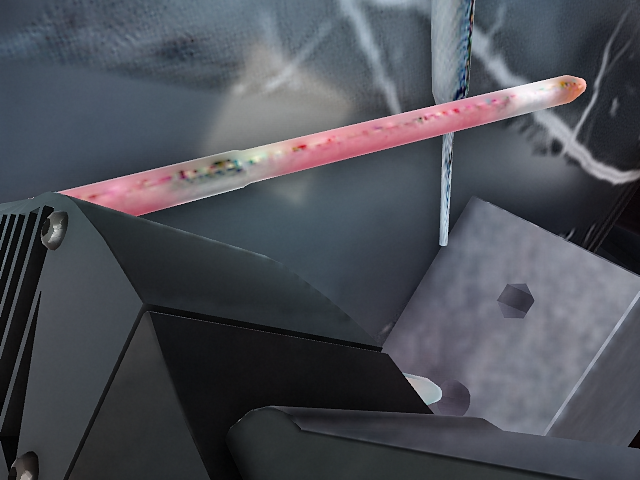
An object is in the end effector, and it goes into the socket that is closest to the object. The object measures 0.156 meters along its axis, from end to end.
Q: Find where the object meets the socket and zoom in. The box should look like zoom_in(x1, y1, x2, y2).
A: zoom_in(400, 360, 500, 460)
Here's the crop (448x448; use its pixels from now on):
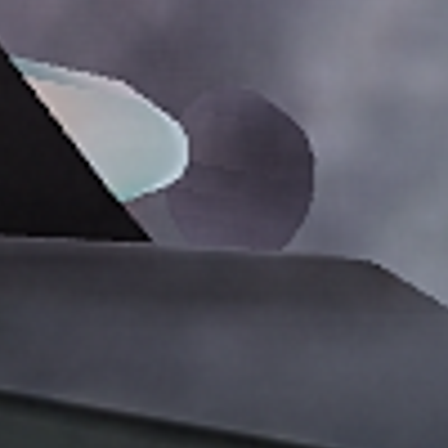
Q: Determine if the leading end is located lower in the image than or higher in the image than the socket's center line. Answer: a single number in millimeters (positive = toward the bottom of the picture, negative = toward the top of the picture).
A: -0.4
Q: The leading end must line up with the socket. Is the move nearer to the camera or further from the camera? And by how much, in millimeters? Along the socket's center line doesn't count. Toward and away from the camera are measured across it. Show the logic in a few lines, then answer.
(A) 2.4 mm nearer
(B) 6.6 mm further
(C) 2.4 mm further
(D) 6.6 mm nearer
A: Leading end at (163, 151), socket at (237, 173)
Gap along the axis ≈ 4.5 mm
Pushed straight in, it lands at (206, 160)
Its miss has a component of 32.5 px further from the camera
Scale that way ≈ 13.7 px/mm
Offset = 32.5 / 13.7 = 2.4 mm
=> A
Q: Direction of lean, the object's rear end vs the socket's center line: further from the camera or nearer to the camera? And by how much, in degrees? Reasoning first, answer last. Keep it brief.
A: Leading end at (163, 151)
10 mm back along its center line: (50, 128)
If it were straight, that would be at (60, 131)
The difference has a component of 10.1 px further from the camera
At about 13.51 px/mm, that's 10.1 / 13.51 = 0.7 mm
Its rear end leans asin(0.7 / 10) = 4° that way, so its leading end points nearer to the camera
=> Further, 4°
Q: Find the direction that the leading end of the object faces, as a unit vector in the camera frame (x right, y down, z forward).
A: [0.78, 0.29, 0.55]
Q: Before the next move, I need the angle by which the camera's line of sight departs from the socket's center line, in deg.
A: 35°
